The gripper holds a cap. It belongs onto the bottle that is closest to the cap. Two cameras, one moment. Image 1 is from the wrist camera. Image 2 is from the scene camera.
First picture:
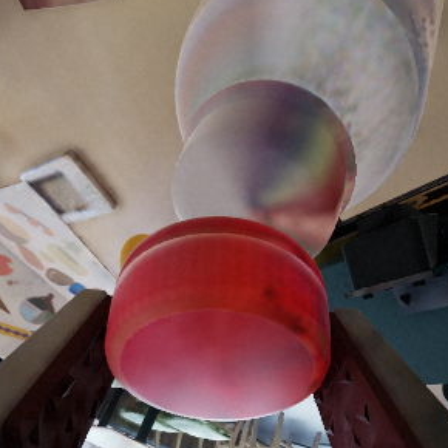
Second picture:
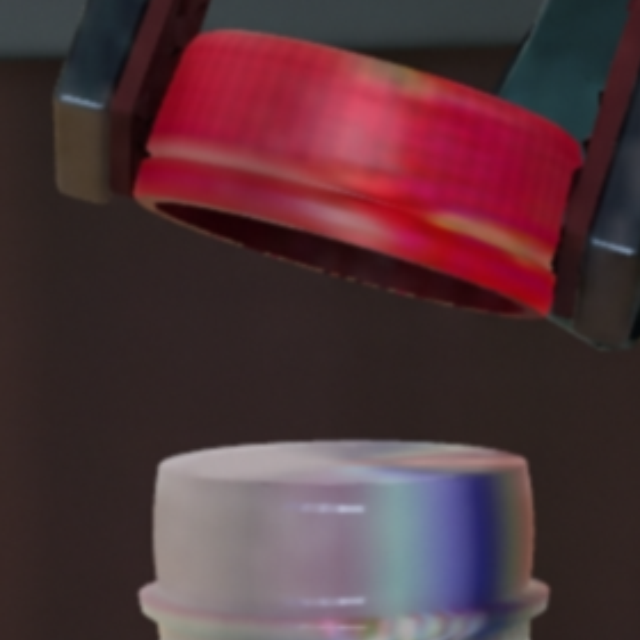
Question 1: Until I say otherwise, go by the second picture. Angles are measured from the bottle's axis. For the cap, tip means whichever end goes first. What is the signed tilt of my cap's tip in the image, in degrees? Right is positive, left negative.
-17°
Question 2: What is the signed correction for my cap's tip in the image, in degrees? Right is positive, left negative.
17°
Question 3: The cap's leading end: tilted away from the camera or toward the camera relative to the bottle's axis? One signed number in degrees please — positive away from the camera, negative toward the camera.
-10
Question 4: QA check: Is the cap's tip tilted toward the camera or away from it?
The tip is tilted 10° toward the camera.
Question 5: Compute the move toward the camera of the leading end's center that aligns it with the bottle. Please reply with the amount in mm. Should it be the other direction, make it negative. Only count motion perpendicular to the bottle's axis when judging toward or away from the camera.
-5.0
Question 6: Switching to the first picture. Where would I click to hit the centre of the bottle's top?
(248, 216)
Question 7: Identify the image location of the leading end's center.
(219, 305)
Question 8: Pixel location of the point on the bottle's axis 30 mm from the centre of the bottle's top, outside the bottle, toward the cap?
(200, 332)
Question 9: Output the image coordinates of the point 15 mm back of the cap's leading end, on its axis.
(216, 365)
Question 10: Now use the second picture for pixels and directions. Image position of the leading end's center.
(339, 258)
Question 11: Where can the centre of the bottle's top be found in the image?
(342, 463)
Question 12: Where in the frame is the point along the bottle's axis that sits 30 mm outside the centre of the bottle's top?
(339, 154)
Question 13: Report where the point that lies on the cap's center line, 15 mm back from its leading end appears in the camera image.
(383, 108)
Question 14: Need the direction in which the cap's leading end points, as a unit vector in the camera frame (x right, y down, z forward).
[-0.28, 0.96, -0.06]
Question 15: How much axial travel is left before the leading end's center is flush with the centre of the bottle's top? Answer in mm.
20.3 mm
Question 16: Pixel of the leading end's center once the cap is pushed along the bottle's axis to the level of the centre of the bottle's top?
(341, 469)
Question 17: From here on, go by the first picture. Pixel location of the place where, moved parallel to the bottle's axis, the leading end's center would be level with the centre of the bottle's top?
(248, 233)
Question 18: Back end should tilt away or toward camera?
away
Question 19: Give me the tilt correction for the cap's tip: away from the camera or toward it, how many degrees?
Toward the camera, 15°
